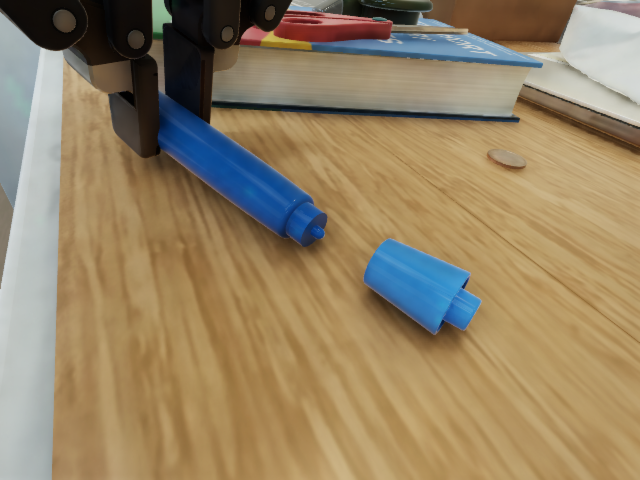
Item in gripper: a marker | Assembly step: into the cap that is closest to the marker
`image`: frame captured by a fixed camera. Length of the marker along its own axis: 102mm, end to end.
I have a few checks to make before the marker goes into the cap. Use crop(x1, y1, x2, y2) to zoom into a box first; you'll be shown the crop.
crop(200, 90, 450, 340)
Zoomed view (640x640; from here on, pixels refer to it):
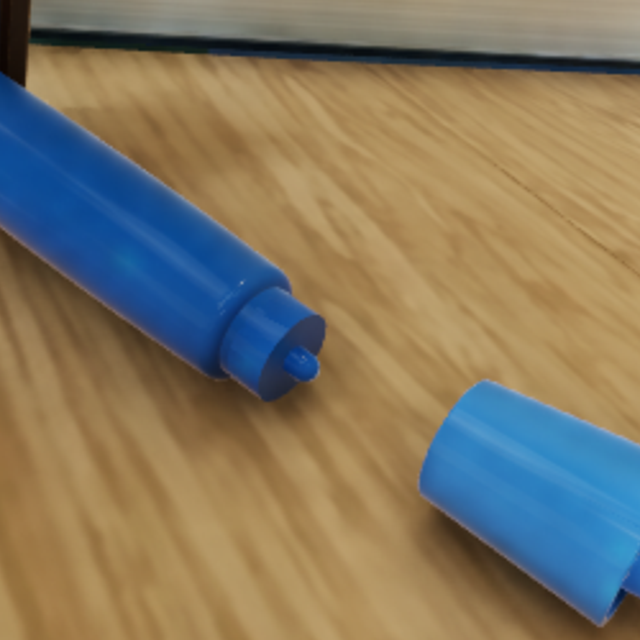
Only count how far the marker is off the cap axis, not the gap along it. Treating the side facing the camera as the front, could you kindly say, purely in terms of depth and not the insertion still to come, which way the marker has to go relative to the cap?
Toward the front
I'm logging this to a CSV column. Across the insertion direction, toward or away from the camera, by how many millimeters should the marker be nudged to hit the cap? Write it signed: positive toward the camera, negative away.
3.1
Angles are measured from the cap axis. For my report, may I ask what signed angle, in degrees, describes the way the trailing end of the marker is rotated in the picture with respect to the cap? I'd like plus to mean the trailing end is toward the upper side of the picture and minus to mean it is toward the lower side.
+5.1°
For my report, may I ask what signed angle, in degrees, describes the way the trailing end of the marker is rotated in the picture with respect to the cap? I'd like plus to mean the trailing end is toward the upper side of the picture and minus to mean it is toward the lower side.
+5.1°
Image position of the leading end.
(316, 375)
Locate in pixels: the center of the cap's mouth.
(455, 438)
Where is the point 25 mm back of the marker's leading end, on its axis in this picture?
(169, 270)
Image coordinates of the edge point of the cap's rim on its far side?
(468, 446)
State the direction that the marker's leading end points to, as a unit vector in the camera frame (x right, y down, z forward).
[0.75, 0.55, -0.37]
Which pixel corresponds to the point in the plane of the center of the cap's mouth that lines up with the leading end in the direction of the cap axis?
(453, 455)
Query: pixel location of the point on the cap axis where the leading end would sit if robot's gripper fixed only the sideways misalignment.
(313, 357)
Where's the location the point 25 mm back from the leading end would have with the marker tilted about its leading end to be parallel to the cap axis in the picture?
(165, 287)
